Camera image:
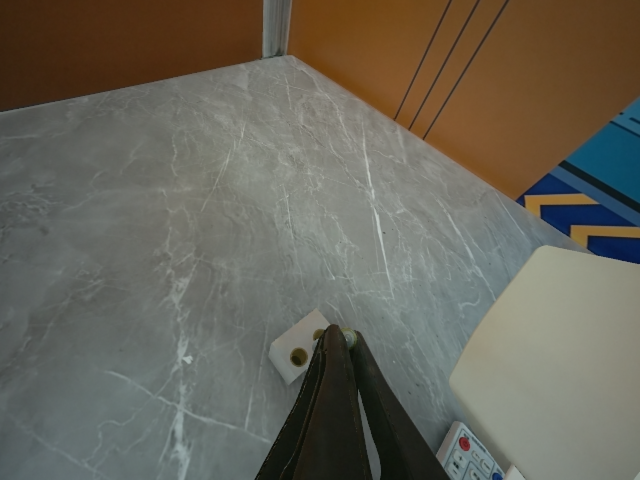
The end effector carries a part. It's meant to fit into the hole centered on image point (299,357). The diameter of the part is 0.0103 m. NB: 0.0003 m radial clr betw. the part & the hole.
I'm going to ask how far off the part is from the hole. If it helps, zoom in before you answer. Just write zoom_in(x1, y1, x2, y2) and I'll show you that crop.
zoom_in(250, 310, 350, 410)
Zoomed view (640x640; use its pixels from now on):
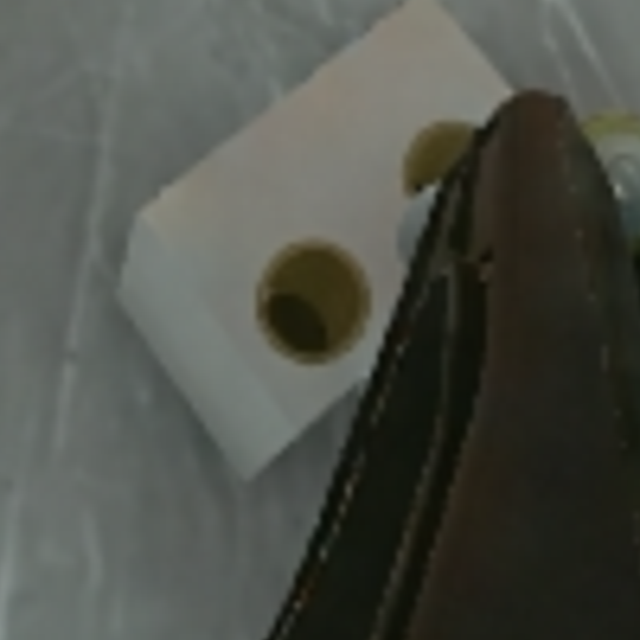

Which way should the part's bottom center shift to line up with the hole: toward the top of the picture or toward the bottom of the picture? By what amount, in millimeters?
up, 0.3 mm

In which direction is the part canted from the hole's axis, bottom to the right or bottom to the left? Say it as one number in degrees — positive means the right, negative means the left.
-6.2

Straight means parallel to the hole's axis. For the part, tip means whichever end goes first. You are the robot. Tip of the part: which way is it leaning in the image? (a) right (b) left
b

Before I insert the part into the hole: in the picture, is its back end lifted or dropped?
Dropped

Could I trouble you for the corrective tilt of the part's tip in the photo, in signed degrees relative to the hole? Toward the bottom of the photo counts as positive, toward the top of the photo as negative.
+5.8°

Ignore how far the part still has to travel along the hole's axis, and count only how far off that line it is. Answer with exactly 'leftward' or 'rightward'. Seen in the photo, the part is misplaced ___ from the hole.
rightward

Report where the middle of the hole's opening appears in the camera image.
(313, 301)

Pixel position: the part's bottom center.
(445, 242)

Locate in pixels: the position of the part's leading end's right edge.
(495, 245)

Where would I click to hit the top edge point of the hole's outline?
(315, 249)

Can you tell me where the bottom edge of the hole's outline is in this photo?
(311, 355)

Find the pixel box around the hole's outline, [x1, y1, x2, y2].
[264, 249, 362, 355]

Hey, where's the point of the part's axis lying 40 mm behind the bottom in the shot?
(608, 187)

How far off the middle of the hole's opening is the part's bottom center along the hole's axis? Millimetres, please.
Hard to tell when looking along the axis: probably 22 to 43 mm. A look from the side would help.

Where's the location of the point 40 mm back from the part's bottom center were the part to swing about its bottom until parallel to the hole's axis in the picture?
(553, 128)

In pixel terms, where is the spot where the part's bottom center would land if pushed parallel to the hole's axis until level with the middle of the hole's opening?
(384, 307)
